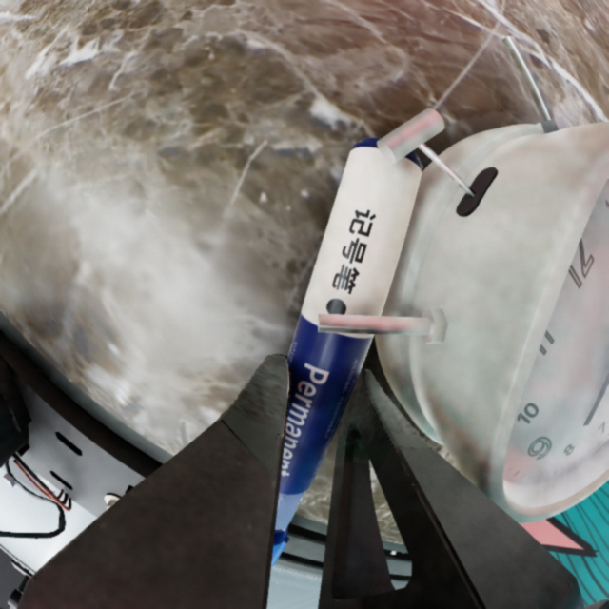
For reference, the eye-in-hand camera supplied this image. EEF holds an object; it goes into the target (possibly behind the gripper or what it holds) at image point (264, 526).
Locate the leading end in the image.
[268, 515]
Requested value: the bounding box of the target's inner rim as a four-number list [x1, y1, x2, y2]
[242, 509, 286, 544]
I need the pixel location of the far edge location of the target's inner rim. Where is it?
[271, 511]
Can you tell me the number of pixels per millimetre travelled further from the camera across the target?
1.8
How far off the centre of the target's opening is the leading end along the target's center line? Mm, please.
12.1 mm
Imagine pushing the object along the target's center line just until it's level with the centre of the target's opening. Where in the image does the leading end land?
[262, 530]
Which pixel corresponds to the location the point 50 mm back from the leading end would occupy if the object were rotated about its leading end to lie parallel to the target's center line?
[306, 422]
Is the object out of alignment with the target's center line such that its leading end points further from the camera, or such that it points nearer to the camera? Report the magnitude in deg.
further, 1°
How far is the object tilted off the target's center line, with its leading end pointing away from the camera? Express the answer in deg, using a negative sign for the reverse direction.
1
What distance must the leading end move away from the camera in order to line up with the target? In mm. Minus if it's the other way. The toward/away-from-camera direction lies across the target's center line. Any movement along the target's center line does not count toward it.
2.4
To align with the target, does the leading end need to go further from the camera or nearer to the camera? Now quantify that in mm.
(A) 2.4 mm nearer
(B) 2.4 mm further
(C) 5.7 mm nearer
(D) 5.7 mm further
B
